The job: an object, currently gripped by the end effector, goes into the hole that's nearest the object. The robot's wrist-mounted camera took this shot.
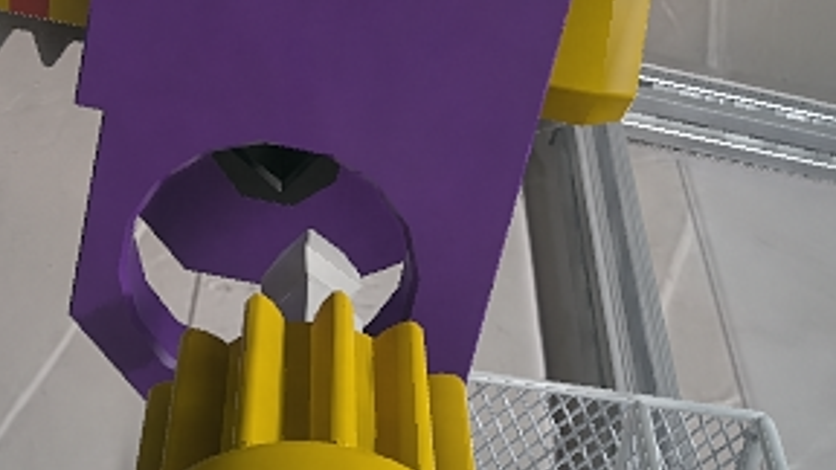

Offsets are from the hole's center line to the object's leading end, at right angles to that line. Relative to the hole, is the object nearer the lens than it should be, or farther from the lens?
Nearer
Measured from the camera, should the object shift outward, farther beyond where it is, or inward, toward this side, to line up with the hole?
Outward
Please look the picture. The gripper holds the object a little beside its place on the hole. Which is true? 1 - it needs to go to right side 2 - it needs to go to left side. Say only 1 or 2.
2
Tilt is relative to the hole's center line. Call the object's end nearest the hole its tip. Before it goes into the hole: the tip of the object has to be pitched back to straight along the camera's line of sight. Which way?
Away from the lens
